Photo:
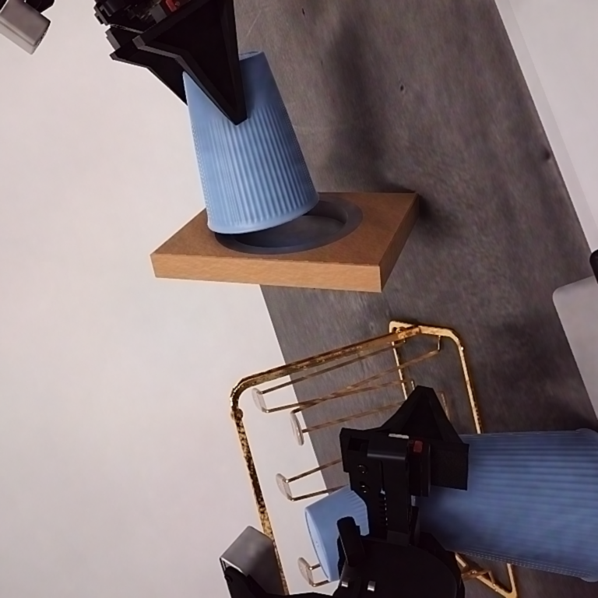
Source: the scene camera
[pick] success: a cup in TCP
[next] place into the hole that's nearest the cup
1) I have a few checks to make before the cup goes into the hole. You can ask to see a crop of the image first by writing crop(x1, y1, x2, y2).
crop(120, 30, 410, 320)
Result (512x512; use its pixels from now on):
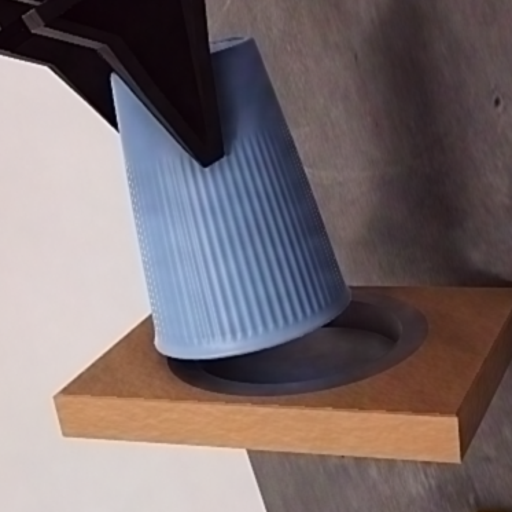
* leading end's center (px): (253, 319)
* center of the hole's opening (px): (297, 338)
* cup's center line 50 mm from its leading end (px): (221, 201)
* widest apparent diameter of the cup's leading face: 202 px
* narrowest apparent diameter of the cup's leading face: 61 px
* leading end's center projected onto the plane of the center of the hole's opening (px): (256, 337)
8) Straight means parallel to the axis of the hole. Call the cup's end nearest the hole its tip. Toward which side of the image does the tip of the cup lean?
Right
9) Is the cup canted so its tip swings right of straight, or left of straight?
Right
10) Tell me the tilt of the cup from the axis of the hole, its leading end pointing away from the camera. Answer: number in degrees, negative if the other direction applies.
-3.4
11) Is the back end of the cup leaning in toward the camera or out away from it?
away
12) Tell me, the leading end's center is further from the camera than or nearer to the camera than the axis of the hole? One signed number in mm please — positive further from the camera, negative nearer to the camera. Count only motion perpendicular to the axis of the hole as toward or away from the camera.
8
